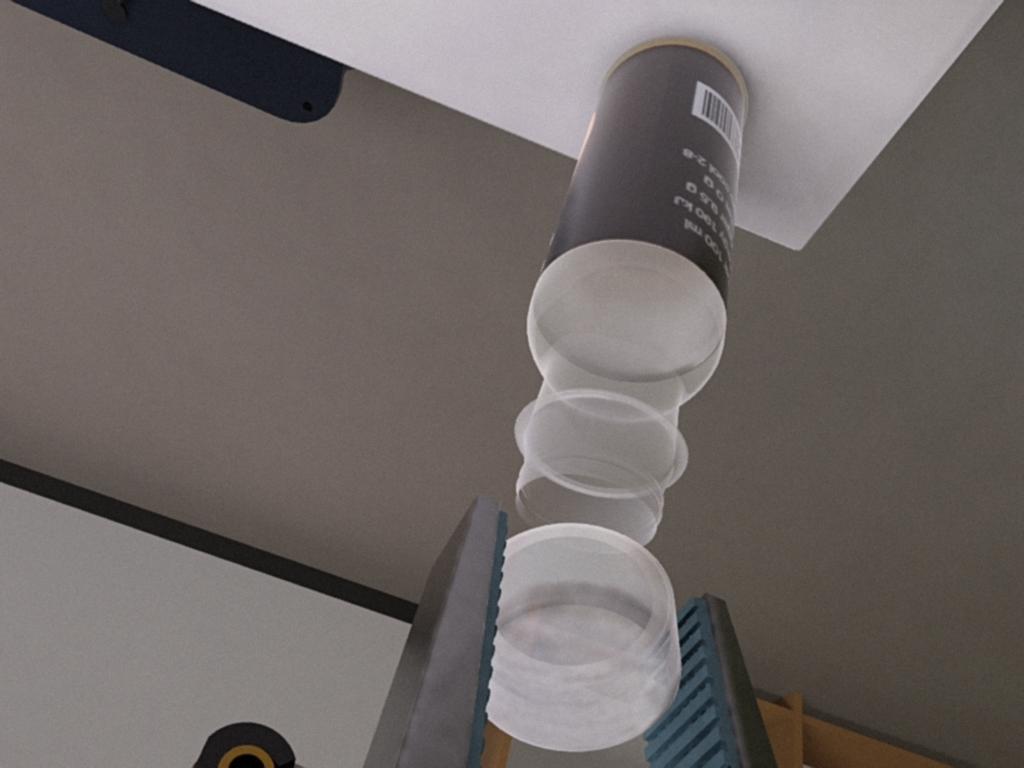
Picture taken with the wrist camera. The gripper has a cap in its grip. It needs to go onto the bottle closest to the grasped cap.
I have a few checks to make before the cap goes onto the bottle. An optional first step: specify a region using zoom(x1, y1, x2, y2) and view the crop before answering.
zoom(390, 358, 800, 768)
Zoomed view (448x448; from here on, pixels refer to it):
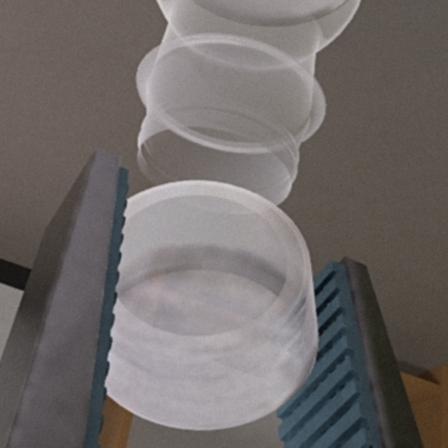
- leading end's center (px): (196, 268)
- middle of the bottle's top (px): (215, 160)
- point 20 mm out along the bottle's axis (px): (198, 248)
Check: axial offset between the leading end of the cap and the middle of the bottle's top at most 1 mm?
no
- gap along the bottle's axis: 24 mm
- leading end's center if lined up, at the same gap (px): (194, 268)
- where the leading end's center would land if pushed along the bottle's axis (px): (217, 161)
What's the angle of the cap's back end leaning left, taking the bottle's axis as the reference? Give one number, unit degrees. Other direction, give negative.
-9
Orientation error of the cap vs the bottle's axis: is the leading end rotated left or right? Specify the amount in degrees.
9 degrees left
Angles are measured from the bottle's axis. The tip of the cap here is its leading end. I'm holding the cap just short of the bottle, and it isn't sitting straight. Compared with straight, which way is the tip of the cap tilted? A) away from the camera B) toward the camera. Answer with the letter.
A
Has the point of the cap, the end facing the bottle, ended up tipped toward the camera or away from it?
Away from it
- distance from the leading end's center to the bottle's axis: 0 mm
